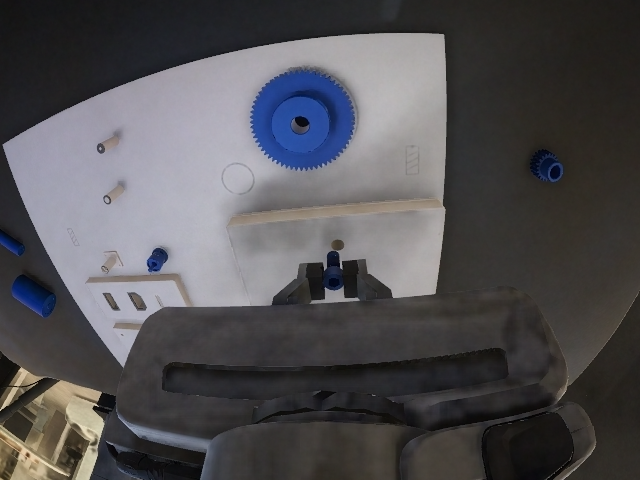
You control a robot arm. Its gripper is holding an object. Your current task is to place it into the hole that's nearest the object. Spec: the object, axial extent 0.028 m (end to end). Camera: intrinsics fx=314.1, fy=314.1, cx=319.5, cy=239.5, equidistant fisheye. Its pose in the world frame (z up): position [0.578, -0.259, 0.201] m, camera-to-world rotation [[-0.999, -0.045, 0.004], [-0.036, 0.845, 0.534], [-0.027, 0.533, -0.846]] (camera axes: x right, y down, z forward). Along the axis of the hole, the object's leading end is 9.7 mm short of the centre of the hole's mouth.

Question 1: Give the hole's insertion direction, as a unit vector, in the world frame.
[0.00, 0.00, -1.00]
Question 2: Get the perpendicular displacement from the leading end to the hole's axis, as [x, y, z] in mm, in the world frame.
[-3.1, -1.8, 0.0]
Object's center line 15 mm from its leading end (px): [333, 269]
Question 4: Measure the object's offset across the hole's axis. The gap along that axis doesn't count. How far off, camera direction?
1.5 mm too far from the camera.
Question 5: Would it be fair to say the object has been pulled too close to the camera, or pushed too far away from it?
pushed
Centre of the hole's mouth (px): [337, 245]
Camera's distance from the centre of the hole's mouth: 21.6 cm
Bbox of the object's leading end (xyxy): [326, 250, 339, 260]
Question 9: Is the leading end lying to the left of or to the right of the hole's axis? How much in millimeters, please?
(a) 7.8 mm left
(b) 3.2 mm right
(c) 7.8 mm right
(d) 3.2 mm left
d
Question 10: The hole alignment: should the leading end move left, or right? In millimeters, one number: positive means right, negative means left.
3.2
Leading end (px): [333, 255]
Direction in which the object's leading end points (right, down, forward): [0.04, -0.54, 0.84]
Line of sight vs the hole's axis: 33°
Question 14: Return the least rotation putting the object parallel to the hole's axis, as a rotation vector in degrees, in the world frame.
[0, -1, 0]
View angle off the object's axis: 35°
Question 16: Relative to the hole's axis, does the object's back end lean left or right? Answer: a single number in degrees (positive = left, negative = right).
1
